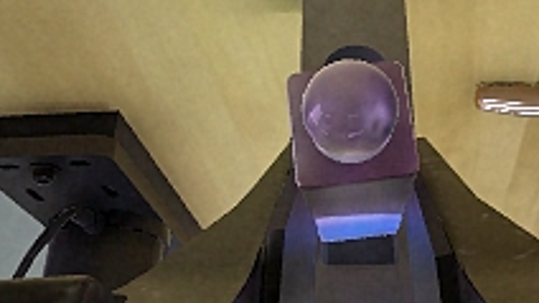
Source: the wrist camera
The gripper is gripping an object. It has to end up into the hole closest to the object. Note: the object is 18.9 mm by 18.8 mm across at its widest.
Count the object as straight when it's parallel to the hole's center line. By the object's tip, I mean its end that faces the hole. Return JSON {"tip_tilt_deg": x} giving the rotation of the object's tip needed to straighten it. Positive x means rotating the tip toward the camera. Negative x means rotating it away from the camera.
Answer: {"tip_tilt_deg": 12}
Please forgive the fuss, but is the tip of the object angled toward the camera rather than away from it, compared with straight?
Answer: No
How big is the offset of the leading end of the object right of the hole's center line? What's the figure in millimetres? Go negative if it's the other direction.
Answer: -0.7
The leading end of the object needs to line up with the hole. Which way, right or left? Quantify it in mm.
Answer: right, 0.7 mm
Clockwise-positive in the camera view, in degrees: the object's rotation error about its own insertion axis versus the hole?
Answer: -6°
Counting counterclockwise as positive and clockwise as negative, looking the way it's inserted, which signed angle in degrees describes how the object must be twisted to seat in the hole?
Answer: -6°
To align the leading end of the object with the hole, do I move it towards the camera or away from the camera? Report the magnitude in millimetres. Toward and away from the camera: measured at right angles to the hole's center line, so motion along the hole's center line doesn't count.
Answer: towards, 2.5 mm
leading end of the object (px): (354, 198)
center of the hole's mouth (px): (359, 226)
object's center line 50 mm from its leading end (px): (352, 149)
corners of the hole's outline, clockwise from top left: (320, 191), (395, 189), (399, 264), (320, 265)
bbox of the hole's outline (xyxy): [320, 189, 399, 265]
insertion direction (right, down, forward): [0.05, 0.55, 0.83]
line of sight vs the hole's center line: 20°
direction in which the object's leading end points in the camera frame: [0.04, 0.36, 0.93]
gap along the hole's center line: 12.3 mm
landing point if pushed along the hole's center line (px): (356, 217)
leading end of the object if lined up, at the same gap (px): (358, 208)
